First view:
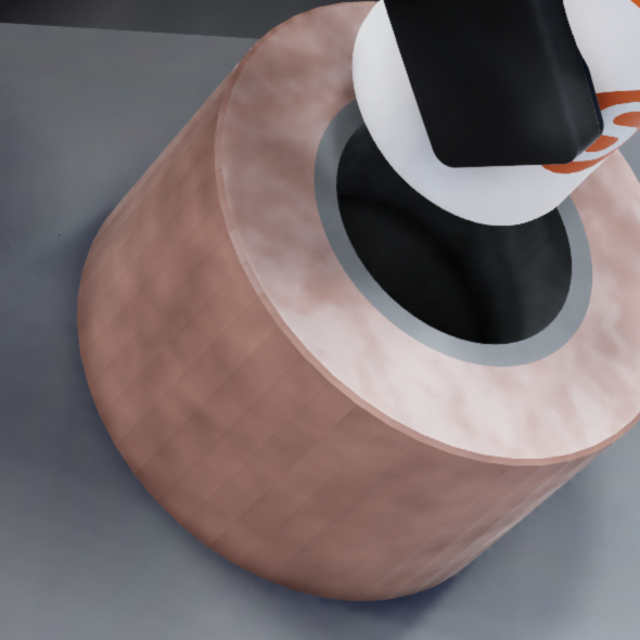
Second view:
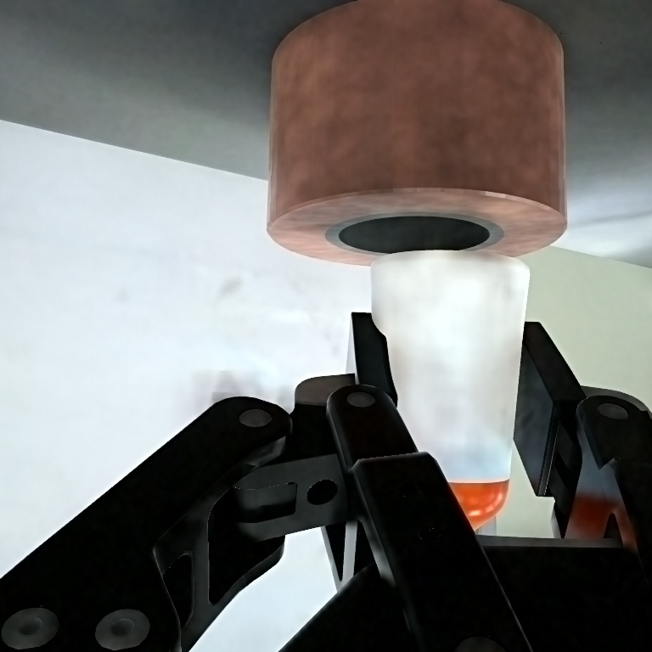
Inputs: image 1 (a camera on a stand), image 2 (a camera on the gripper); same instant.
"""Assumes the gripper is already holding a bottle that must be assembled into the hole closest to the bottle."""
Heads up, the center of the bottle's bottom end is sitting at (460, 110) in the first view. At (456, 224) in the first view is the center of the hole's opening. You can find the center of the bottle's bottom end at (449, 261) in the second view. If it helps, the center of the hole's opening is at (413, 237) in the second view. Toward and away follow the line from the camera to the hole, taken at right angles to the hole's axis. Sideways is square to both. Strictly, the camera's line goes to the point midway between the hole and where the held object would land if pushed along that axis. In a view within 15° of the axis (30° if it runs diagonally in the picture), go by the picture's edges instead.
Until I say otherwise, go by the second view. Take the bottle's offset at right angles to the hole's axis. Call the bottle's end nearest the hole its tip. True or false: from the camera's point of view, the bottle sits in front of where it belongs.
True

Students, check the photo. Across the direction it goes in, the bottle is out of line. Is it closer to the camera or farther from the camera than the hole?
Closer

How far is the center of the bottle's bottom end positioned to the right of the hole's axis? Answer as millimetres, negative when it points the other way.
8.1

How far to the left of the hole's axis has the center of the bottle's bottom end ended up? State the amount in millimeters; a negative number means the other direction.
-8.1

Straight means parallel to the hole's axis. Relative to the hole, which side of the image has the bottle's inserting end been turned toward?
Right

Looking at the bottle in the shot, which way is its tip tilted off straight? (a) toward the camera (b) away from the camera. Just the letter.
a

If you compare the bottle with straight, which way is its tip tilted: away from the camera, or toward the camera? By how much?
Toward the camera, 4 degrees
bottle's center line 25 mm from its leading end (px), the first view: (571, 15)
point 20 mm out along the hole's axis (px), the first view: (538, 142)
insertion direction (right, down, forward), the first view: [-0.51, 0.47, 0.72]
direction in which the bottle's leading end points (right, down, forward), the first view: [-0.55, 0.40, 0.73]
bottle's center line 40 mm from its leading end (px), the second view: (441, 444)
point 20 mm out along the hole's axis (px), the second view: (412, 321)
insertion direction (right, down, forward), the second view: [0.02, -0.99, 0.13]
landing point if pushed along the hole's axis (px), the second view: (448, 226)
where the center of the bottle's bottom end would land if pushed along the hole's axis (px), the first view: (428, 143)

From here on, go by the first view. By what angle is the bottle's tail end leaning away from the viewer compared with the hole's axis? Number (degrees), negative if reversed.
-2

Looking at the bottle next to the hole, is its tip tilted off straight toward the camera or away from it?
Its tip is tilted off away from the camera.
